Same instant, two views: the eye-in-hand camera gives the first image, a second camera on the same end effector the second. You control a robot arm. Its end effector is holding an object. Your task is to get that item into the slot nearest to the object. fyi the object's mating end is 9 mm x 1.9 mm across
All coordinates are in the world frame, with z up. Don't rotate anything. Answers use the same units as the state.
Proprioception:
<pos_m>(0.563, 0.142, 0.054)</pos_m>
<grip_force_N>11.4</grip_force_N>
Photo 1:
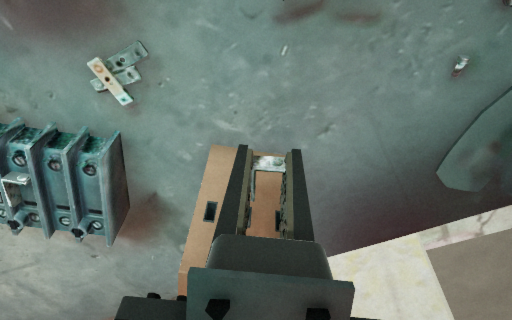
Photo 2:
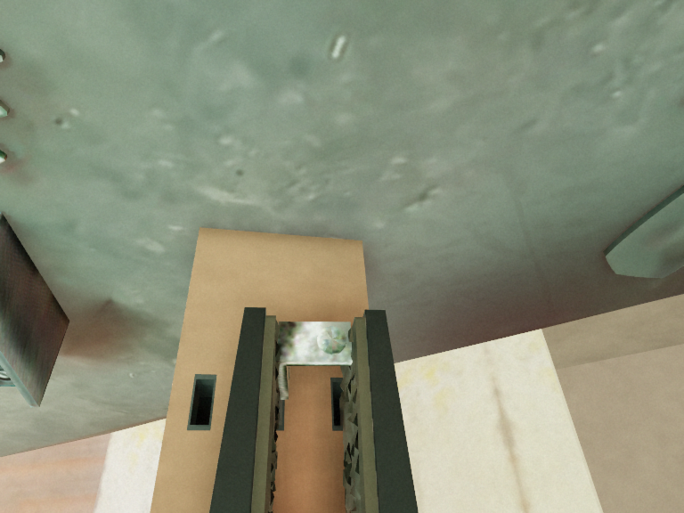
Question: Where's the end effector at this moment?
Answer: (0.563, 0.142, 0.054)
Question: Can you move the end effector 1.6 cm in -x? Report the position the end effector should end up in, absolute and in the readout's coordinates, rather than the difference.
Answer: (0.547, 0.142, 0.054)
